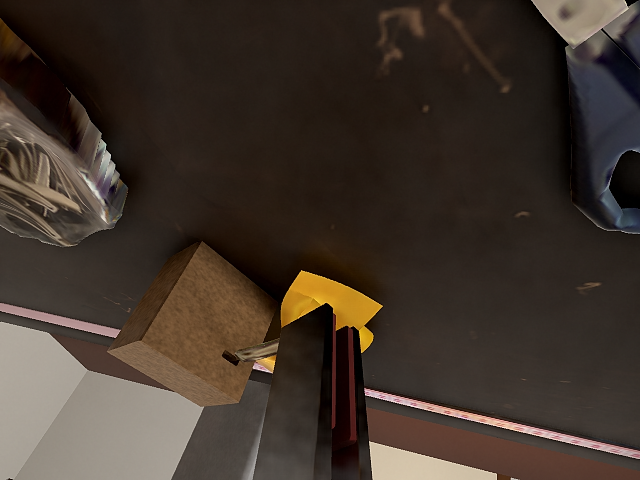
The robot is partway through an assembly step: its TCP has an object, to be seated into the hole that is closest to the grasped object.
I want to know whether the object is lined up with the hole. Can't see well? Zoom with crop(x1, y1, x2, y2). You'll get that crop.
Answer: crop(200, 300, 300, 400)
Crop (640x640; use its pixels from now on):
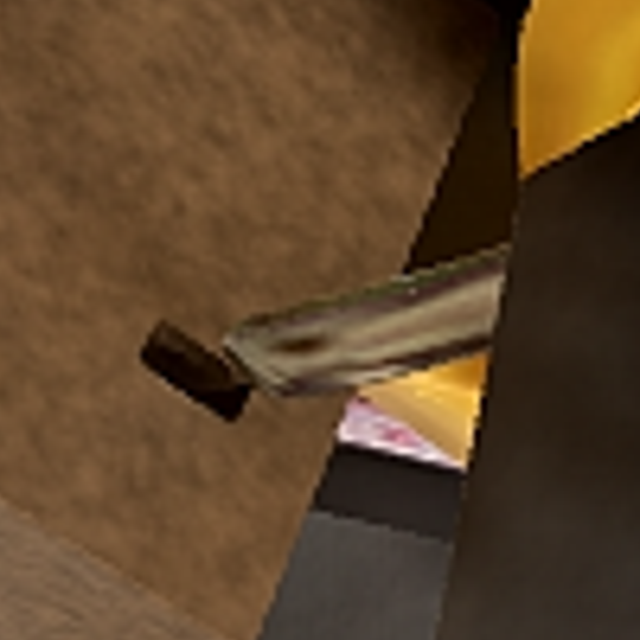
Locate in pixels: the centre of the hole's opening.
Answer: [196, 372]
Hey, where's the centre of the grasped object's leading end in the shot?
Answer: [243, 366]
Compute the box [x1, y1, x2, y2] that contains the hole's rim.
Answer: [140, 322, 254, 420]
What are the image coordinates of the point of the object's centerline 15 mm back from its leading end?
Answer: [383, 333]
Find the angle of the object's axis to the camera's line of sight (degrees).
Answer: 37
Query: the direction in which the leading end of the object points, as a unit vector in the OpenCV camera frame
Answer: [-0.72, 0.31, 0.61]
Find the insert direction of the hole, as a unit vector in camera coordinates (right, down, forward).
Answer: [-0.71, 0.30, 0.63]
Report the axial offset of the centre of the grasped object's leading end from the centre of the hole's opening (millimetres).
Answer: 3.0
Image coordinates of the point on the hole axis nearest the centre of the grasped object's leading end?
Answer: [222, 366]
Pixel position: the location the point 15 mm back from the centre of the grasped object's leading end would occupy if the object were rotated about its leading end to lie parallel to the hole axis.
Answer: [380, 336]
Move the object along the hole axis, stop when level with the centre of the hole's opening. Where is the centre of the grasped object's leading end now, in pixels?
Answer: [218, 372]
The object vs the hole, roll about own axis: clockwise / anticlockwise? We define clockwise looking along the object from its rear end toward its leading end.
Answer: Clockwise
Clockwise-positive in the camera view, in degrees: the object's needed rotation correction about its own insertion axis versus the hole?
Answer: -12°
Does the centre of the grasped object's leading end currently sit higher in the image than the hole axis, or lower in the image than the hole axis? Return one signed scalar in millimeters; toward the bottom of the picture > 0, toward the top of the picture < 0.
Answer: 0.3
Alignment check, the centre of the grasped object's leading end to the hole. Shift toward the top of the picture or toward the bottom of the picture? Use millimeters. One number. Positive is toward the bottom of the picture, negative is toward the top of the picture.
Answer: -0.3
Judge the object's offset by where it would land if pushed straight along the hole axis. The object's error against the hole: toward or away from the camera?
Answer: Away
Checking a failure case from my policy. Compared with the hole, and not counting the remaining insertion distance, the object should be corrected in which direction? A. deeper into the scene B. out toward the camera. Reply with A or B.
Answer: B
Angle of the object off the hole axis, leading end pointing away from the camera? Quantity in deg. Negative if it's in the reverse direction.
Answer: -1
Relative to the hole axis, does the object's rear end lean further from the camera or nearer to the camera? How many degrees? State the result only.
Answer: 1° further
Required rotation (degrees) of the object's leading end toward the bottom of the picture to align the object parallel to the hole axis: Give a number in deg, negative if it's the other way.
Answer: -1
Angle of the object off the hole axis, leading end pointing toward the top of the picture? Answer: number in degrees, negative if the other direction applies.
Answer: -1
